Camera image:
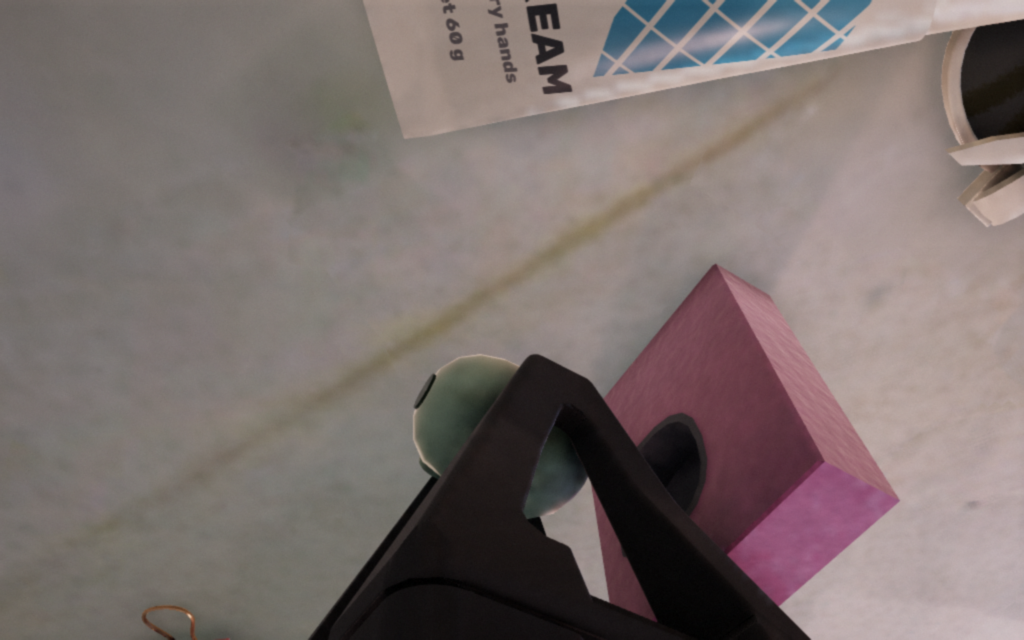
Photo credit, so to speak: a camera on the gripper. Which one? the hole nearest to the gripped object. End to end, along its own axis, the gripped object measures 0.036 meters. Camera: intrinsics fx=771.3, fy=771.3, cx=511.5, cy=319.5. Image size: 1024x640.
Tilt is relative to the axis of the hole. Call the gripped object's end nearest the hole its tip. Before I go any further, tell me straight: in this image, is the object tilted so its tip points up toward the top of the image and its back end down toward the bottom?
No
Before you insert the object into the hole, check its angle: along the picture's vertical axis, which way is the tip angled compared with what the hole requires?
Down
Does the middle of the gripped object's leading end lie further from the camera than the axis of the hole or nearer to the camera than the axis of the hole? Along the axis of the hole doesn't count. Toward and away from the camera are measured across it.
nearer
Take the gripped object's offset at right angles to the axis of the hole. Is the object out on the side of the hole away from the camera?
No
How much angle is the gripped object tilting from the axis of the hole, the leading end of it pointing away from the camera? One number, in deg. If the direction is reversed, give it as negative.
-6
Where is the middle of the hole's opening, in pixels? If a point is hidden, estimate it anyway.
(656, 484)
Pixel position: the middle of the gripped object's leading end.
(580, 479)
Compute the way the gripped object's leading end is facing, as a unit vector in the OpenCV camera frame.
[0.85, 0.51, 0.16]
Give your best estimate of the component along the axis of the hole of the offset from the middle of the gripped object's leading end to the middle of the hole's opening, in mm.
20.0 mm
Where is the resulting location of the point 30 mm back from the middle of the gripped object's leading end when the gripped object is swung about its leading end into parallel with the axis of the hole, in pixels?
(448, 418)
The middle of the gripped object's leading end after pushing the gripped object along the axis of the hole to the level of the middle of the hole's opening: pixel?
(660, 516)
